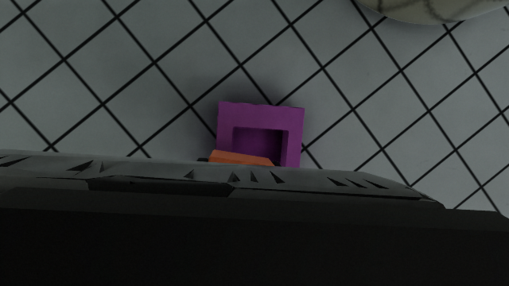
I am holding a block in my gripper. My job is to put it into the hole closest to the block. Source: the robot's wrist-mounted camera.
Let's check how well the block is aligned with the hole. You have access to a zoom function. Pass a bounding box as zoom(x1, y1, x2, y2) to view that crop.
zoom(140, 110, 300, 270)
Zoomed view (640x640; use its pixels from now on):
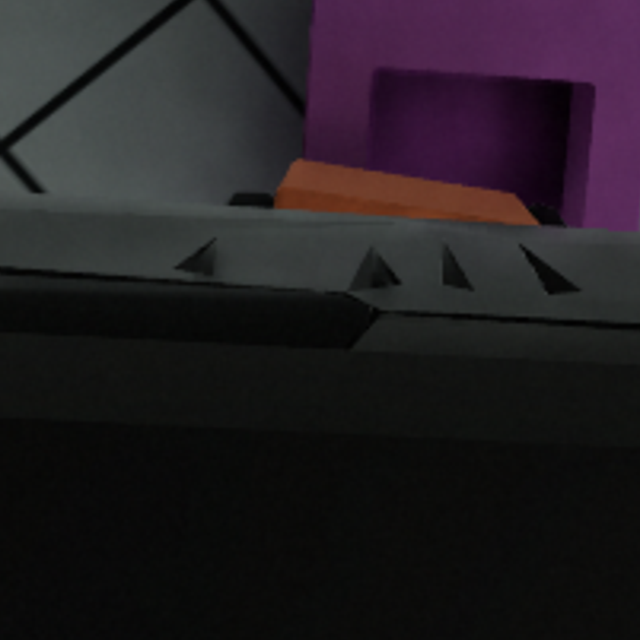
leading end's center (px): [388, 283]
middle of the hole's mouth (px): [476, 183]
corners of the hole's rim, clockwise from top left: [372, 66], [596, 82], [577, 295], [356, 283]
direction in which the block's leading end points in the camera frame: [-0.07, -0.09, 0.99]
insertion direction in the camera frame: [-0.09, -0.11, 0.99]
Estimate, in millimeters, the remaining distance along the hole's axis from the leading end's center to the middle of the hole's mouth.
Unclear when looking along the axis: probably 2 to 23 mm. A side view would settle it.
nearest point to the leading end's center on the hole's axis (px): [484, 193]
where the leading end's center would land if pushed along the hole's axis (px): [385, 268]
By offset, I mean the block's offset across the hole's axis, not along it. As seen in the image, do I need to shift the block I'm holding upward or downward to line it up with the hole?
upward
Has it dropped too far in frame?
Yes
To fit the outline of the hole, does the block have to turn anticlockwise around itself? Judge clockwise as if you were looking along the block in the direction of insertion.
yes
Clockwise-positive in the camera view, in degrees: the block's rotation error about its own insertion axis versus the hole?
5°
